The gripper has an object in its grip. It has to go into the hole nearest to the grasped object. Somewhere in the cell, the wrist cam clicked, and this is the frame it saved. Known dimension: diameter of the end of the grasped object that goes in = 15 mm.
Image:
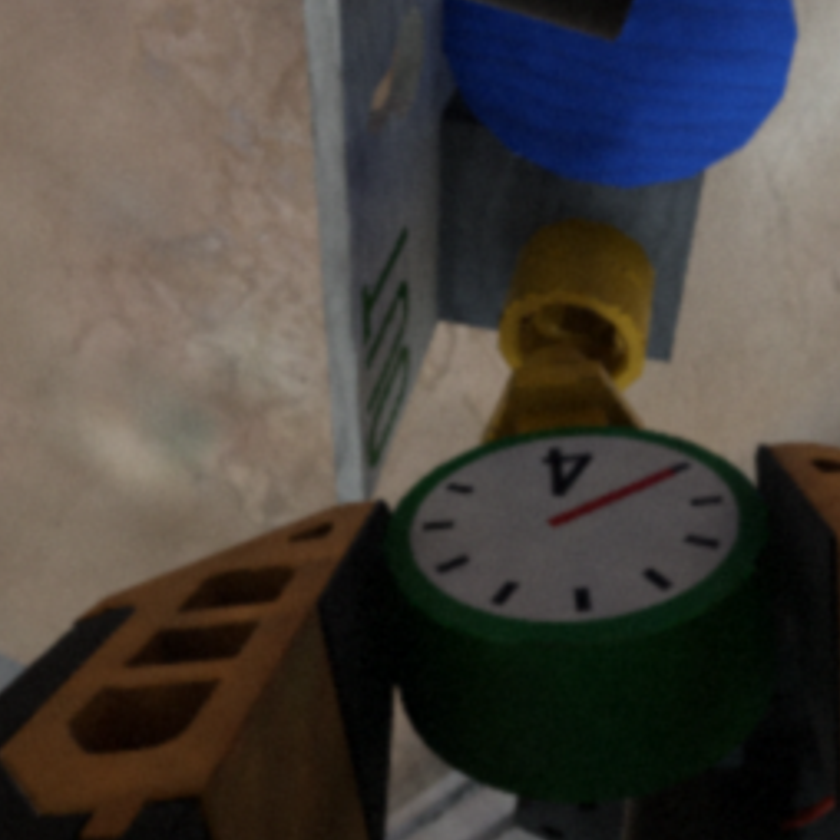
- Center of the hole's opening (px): (570, 348)
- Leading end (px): (556, 379)
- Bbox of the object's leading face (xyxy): [518, 342, 594, 415]
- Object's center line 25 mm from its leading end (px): (563, 441)
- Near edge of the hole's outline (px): (579, 307)
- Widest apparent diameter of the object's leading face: 77 px
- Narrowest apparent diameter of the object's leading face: 73 px
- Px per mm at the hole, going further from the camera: 3.7
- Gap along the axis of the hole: 7.9 mm
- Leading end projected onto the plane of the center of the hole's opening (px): (562, 349)
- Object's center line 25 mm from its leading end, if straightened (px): (532, 490)

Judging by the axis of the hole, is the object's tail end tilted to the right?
Yes

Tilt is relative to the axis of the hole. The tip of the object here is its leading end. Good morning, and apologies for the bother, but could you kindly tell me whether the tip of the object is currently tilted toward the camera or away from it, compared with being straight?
Away

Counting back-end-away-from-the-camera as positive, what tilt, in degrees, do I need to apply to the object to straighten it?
25 degrees
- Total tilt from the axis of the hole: 26°
